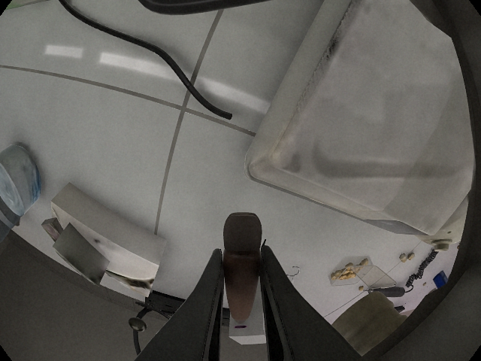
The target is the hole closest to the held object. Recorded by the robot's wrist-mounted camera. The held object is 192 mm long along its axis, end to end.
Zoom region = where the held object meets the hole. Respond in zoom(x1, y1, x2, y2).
zoom(170, 261, 270, 361)
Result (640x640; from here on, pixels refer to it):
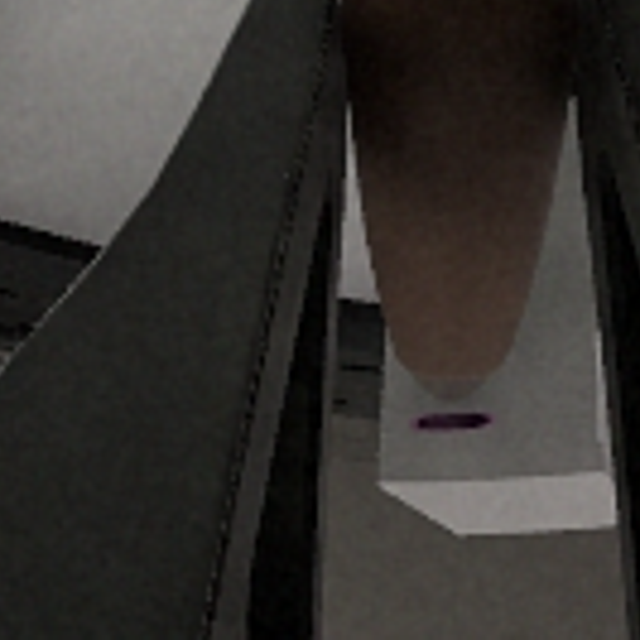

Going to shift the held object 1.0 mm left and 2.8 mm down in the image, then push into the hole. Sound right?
Not yet. Swing the held object's tail end 17 degrees left and 6 degrees up in the image, pivoting on its leading end. Then make that move, and guide it straight in.
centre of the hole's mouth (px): (452, 421)
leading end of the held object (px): (449, 400)
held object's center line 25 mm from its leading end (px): (450, 373)
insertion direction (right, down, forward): [0.28, 0.81, 0.51]
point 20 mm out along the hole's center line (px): (419, 392)
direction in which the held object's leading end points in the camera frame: [-0.01, 0.78, 0.62]
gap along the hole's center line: 5.1 mm
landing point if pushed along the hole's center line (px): (457, 407)
